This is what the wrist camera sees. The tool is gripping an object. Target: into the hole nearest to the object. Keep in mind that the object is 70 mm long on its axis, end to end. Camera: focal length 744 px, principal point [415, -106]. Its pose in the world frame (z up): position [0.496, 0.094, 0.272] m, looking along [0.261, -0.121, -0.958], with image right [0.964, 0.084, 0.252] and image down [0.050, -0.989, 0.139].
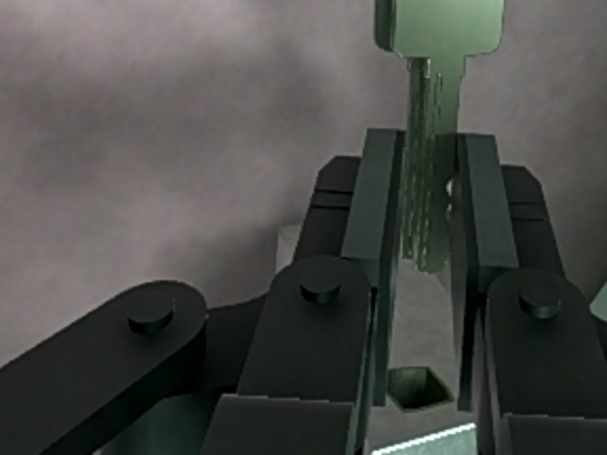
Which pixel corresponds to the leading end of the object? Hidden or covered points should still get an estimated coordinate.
[421, 265]

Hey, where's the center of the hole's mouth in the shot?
[413, 386]

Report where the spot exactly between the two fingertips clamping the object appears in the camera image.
[427, 203]

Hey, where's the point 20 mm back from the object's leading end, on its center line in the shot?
[428, 160]

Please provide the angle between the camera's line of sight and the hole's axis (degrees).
49.7°

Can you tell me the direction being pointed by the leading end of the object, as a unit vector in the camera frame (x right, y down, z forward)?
[-0.06, 0.99, 0.12]

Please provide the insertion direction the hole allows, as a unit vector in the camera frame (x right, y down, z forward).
[-0.08, 0.99, 0.12]

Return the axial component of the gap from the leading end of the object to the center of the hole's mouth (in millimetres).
20.0 mm

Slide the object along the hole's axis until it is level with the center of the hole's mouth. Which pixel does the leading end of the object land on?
[411, 366]

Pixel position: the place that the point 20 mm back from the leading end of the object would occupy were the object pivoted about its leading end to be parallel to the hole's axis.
[430, 160]

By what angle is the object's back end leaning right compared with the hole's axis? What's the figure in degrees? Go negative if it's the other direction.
-1.3

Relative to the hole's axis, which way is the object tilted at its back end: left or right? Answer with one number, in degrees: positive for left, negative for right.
1.3

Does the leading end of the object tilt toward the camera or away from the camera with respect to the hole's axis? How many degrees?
Toward, 0.1°

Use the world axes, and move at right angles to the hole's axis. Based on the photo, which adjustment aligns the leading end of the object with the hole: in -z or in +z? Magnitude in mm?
+z, 4.6 mm

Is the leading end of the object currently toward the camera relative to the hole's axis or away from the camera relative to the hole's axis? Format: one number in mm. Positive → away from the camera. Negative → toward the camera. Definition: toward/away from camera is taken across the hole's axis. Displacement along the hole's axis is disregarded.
4.6

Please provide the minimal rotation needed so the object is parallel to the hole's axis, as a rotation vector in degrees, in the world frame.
[1, 0, -1]

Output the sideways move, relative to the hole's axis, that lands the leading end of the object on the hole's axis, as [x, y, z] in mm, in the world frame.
[-0.8, 0.0, 4.6]

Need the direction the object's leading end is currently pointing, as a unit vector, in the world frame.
[0.02, -1.00, 0.01]
